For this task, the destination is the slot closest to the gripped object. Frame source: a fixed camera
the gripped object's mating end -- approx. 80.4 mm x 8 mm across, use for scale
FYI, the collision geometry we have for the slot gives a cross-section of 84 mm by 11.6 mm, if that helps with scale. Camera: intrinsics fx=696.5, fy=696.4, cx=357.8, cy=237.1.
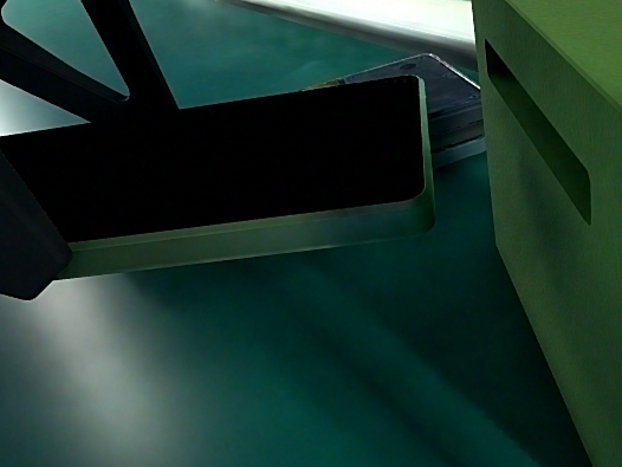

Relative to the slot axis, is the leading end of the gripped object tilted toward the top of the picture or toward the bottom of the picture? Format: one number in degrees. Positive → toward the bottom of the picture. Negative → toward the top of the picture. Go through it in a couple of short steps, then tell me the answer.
Leading end at (429, 136)
50 mm back along its center line: (222, 166)
If it were straight, that would be at (219, 179)
The difference has a component of 12.7 px toward the top of the picture
At about 4.24 px/mm, that's 12.7 / 4.24 = 3.0 mm
Its tail end leans asin(3.0 / 50) = 3° that way, so its leading end points toward the bottom of the picture
Answer: +3
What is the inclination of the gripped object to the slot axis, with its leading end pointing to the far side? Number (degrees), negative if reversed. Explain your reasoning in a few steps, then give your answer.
If it were straight, the gripped object would be seen about 85° from end-on
It's seen about 91° from end-on
Its tail end leans 91 - 85 = 6° to the far side, so its leading end points to the near side
Answer: -6
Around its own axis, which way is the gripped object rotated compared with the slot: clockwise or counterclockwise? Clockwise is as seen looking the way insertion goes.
counterclockwise
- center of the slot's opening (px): (526, 113)
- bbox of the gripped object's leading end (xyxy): [423, 73, 438, 231]
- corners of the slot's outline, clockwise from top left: (484, 36), (590, 174), (591, 230), (487, 76)
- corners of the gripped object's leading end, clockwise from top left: (423, 73), (426, 99), (438, 231), (433, 194)
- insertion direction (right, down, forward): [0.98, -0.20, -0.04]
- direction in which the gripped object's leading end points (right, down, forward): [0.98, -0.12, -0.13]
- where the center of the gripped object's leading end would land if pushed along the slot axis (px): (526, 116)
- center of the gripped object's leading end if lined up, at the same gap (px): (428, 133)
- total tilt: 7 deg
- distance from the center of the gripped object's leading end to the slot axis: 0.8 mm
